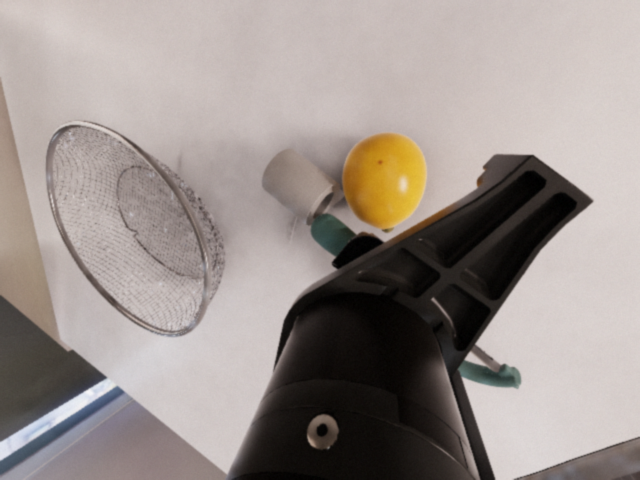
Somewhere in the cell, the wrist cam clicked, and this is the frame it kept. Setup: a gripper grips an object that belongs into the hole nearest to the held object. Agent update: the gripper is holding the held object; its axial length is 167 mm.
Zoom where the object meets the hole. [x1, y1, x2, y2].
[270, 170, 370, 270]
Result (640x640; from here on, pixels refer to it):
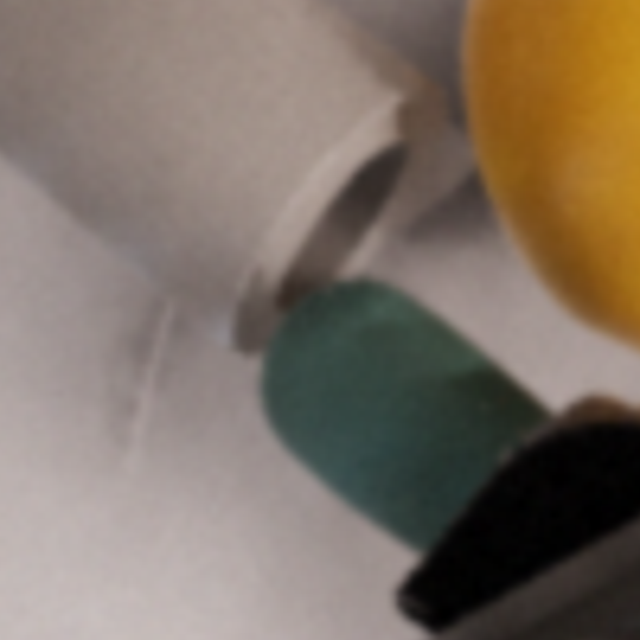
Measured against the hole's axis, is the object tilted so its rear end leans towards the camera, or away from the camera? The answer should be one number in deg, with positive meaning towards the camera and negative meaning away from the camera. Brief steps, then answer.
If it were straight, the object would be seen about 74° from end-on
It's seen about 73° from end-on
Its rear end leans 74 - 73 = 1° towards the camera, so its leading end points away from the camera
=> 1
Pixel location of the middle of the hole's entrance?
(342, 228)
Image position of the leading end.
(287, 322)
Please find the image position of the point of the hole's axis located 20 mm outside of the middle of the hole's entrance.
(467, 328)
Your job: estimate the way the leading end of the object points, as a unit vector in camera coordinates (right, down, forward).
[-0.74, -0.63, 0.23]
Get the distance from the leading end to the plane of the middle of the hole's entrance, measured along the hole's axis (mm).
2.8 mm
